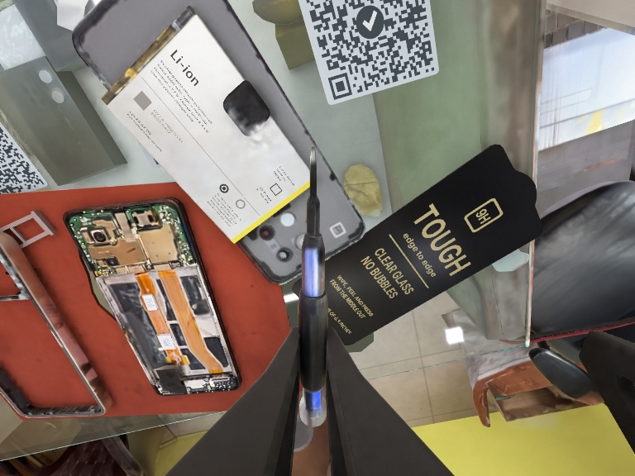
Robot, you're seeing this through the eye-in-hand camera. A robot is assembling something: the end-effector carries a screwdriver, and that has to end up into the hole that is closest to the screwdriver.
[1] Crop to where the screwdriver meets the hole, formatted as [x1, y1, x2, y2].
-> [230, 296, 410, 476]
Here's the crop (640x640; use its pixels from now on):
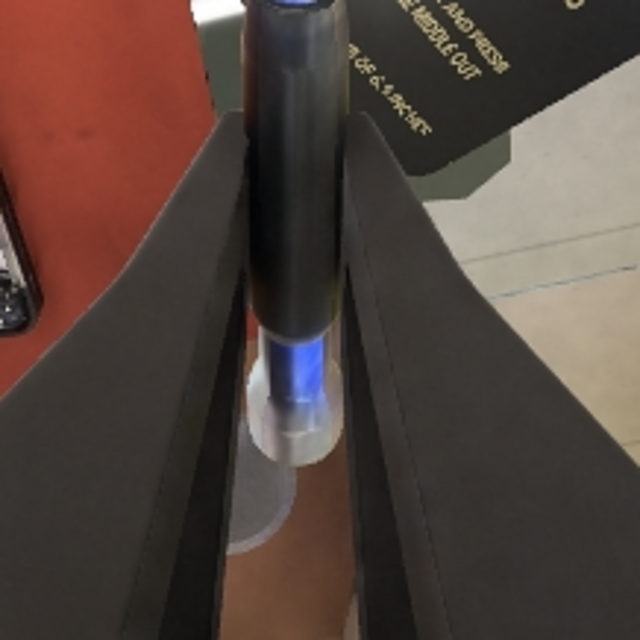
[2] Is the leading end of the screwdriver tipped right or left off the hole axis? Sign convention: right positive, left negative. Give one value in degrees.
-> 0
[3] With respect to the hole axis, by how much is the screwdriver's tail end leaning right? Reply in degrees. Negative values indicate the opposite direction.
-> 0
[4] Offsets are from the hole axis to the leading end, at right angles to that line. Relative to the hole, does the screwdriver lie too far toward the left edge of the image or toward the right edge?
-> It lies too far toward the right edge.
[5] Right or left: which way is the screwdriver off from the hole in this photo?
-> It's off to the right.
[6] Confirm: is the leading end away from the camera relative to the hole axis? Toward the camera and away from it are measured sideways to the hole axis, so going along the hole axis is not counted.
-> no
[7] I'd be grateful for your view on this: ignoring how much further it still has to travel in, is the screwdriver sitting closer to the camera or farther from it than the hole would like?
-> closer
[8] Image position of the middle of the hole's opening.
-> (229, 478)
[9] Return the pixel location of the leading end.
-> (295, 418)
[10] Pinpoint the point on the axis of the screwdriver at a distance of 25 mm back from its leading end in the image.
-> (295, 283)
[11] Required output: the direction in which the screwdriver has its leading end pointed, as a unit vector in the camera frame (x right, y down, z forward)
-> [0.00, 0.92, 0.39]
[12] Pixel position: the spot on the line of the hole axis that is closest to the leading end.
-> (225, 381)
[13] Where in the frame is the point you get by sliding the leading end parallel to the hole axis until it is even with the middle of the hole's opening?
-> (296, 516)
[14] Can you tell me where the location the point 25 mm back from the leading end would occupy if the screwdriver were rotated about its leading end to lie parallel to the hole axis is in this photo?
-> (295, 282)
